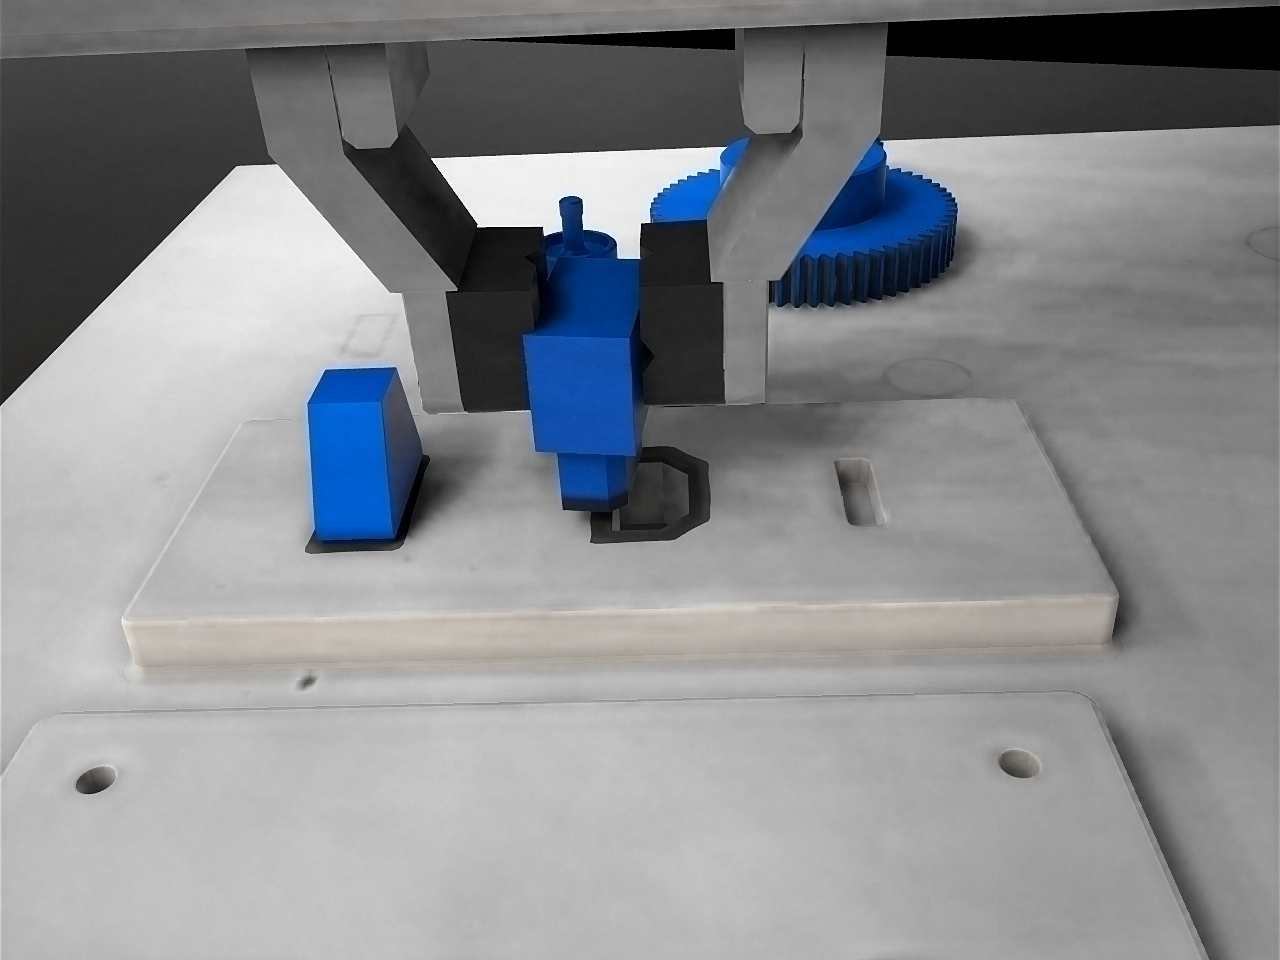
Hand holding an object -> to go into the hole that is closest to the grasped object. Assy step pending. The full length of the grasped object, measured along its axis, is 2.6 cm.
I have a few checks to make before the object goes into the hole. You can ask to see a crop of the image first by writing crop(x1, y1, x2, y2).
crop(440, 230, 830, 620)
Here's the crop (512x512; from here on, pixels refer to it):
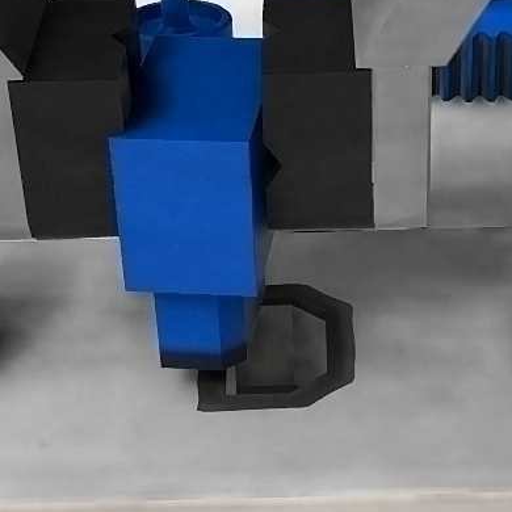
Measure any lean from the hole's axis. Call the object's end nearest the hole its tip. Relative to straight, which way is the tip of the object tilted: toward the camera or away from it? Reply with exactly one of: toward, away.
away
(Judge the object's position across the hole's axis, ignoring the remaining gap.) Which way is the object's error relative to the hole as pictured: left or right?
Left
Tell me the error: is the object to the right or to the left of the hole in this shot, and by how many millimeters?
To the left, 6 millimeters
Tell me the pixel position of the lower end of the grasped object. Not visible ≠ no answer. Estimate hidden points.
(216, 321)
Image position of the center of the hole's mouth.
(276, 343)
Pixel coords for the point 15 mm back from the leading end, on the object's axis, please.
(207, 190)
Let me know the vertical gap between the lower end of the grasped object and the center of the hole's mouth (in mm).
3
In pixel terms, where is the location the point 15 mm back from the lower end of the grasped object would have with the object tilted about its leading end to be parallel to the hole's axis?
(207, 185)
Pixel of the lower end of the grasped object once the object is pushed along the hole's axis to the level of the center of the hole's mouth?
(218, 347)
